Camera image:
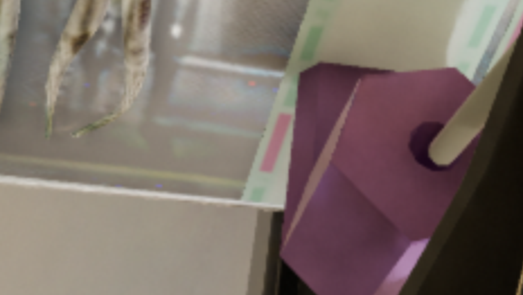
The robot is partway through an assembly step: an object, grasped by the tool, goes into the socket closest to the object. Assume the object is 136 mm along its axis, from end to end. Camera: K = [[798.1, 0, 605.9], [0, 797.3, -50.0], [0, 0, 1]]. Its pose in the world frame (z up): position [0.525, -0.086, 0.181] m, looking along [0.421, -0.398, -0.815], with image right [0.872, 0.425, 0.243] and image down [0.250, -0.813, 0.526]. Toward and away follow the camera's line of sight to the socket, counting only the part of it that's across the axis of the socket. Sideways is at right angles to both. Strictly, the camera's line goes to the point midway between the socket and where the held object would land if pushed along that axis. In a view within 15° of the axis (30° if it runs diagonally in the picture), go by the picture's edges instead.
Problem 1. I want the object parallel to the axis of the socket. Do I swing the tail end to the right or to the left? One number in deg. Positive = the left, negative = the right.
3
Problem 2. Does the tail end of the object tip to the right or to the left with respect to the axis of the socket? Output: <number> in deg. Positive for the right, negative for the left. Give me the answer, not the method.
3
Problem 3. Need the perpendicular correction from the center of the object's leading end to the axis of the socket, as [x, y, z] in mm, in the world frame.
[0.7, 1.2, -4.5]
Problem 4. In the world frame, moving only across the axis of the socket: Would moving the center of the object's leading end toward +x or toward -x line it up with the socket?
+x
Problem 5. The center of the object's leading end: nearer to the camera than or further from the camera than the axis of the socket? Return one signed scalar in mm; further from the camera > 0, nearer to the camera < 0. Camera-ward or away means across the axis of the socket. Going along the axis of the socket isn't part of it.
-4
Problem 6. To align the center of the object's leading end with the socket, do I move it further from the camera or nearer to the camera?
further
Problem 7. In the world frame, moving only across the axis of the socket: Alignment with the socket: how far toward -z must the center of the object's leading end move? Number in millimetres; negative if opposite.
4
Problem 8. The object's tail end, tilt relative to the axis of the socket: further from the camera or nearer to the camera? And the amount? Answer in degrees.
nearer, 1 degree
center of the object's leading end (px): (440, 154)
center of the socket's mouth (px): (435, 146)
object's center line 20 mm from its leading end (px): (484, 101)
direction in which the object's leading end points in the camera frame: [-0.51, 0.61, 0.61]
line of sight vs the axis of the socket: 36 degrees
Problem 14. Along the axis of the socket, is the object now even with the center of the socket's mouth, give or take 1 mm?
no
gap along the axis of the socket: 5 mm
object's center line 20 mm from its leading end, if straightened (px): (480, 96)
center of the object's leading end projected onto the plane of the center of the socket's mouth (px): (431, 166)
